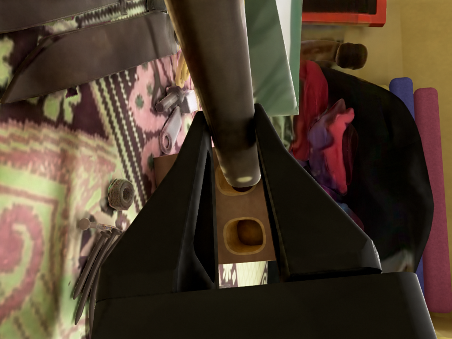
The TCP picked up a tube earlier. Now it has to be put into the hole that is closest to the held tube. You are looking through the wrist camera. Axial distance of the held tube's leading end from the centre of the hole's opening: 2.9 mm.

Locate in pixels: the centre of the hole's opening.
[236, 176]
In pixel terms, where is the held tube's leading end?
[243, 173]
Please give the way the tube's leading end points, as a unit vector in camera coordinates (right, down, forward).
[0.12, 0.35, 0.93]
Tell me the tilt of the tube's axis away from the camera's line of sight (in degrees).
20.2
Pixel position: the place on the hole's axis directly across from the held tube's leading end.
[234, 176]
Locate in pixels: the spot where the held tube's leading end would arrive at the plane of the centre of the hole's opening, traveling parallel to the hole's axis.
[244, 174]
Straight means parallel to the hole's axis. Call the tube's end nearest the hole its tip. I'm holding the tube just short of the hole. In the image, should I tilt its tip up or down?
Up
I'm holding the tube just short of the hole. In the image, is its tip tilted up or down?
Down
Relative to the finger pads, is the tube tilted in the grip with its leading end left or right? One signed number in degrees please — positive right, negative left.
-0.1
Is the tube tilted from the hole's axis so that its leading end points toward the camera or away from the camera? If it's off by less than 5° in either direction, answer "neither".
Away
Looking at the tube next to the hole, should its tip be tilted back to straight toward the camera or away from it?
Its tip should be tilted back toward the camera.
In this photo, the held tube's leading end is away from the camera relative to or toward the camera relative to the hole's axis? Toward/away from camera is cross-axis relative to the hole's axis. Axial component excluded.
Toward
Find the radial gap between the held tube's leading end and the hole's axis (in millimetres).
5.0
